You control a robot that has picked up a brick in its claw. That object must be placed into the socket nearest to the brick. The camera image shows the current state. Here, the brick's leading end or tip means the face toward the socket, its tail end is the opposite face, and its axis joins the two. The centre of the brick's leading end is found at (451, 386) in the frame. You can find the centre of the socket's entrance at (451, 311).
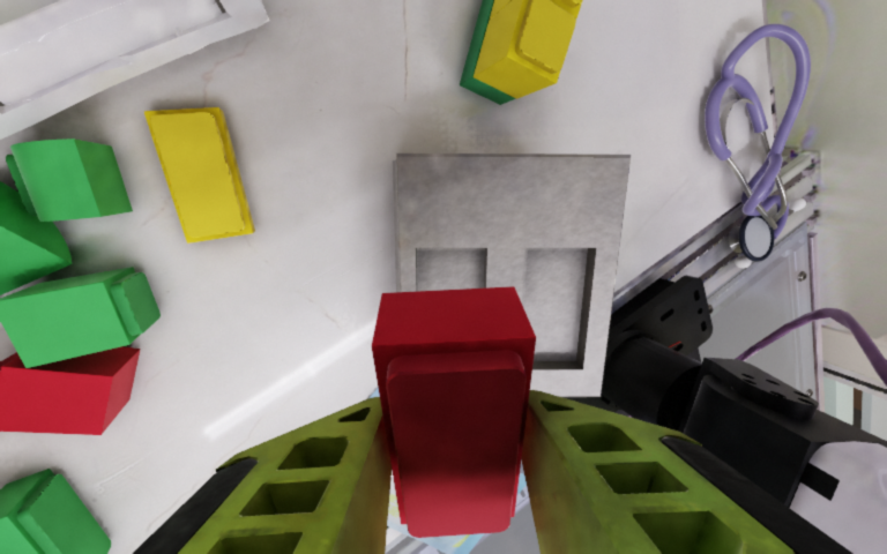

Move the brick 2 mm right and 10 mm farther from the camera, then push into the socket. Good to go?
No. Swing the brick's tail end 15° closer to the camera, pivoting on its leading end. Roll it 2° clockwise, as seen from its tail end. Then make that move, and slide it straight in.
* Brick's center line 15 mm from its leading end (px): (455, 432)
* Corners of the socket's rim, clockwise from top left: (415, 247), (487, 247), (483, 370), (417, 370)
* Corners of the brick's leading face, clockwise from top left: (381, 292), (515, 286), (501, 454), (404, 460)
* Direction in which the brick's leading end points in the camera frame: [-0.05, -0.49, 0.87]
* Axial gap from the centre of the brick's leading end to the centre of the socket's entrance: 88 mm
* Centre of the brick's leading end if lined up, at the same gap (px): (462, 415)
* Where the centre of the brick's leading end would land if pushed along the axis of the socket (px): (444, 294)
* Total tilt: 15°
